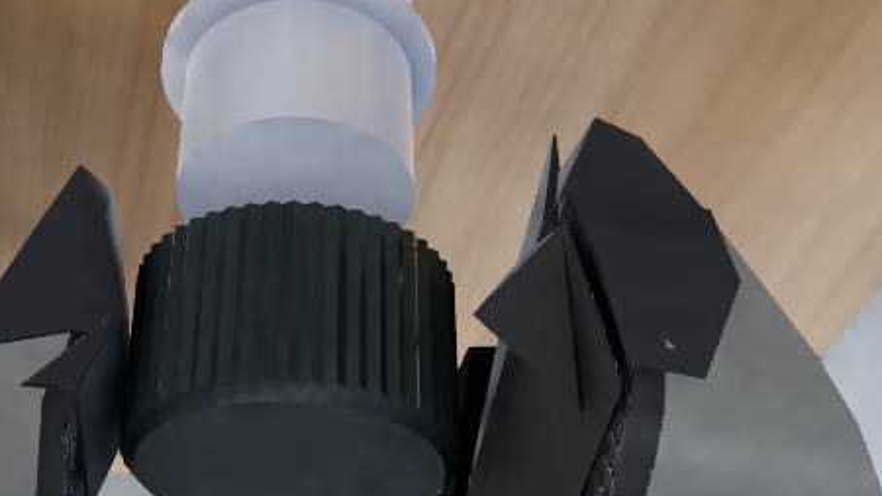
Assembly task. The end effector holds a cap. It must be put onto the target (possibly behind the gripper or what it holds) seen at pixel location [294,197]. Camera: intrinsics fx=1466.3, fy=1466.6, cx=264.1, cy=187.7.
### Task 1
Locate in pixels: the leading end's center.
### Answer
(295, 291)
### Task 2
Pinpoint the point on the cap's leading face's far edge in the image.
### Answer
(292, 367)
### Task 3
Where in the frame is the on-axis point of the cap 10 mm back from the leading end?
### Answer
(291, 380)
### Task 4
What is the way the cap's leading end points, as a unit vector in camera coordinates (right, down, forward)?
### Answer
[0.04, -0.81, 0.58]
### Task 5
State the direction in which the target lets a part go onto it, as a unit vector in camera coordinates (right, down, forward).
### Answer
[0.04, -0.77, 0.64]
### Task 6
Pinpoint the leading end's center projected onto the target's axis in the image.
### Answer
(291, 320)
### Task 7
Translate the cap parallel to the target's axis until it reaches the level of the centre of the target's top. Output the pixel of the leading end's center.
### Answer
(298, 167)
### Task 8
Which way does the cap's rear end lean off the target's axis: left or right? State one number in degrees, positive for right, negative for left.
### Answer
0
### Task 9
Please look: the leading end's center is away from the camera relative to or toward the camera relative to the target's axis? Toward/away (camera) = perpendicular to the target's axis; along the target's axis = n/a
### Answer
Toward
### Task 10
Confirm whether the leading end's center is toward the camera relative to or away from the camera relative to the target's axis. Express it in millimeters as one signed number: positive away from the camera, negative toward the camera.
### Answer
-5.1
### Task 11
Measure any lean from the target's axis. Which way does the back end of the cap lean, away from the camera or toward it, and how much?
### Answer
Away from the camera, 4 degrees.
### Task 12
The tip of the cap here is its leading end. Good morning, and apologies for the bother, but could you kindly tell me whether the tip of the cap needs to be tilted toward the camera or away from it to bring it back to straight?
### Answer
Away
